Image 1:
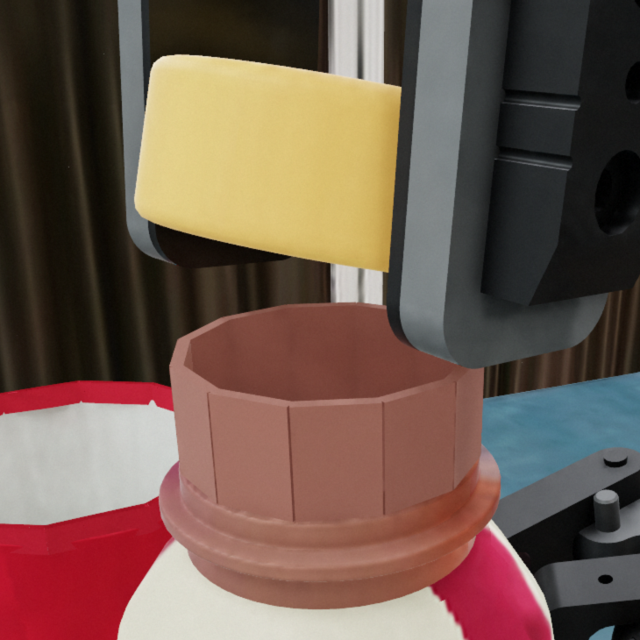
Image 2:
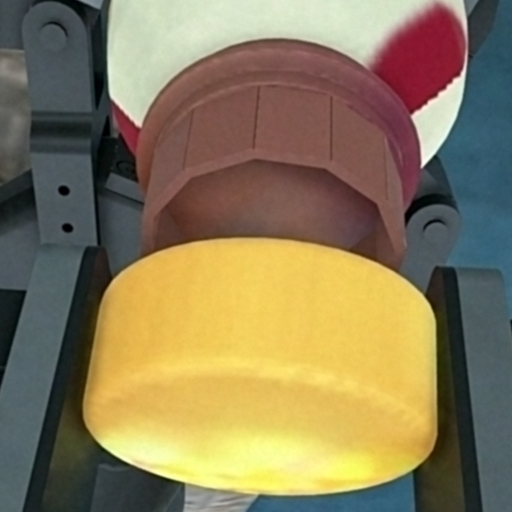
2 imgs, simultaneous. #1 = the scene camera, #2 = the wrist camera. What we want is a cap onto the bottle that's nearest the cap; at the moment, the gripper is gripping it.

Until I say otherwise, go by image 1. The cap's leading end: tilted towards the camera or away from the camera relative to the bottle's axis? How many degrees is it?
Towards, 9.3°
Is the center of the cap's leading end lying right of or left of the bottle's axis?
Left
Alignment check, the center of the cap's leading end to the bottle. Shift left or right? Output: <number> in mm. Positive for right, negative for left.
1
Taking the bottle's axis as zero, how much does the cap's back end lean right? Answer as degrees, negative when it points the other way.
10.6
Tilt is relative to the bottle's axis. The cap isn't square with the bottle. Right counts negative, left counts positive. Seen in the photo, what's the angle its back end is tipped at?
-10.6°
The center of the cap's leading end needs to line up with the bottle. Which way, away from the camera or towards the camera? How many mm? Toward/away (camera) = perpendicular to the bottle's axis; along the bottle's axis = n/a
0 mm
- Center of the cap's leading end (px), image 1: (320, 254)
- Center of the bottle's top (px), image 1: (328, 344)
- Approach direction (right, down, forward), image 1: [-0.01, 0.91, 0.41]
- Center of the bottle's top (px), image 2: (269, 259)
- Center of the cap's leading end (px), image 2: (269, 315)
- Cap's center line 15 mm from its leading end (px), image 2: (261, 436)
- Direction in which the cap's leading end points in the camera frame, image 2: [0.08, -0.91, 0.42]
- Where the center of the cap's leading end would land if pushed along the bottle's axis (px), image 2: (274, 257)
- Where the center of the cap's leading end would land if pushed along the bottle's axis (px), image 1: (323, 344)
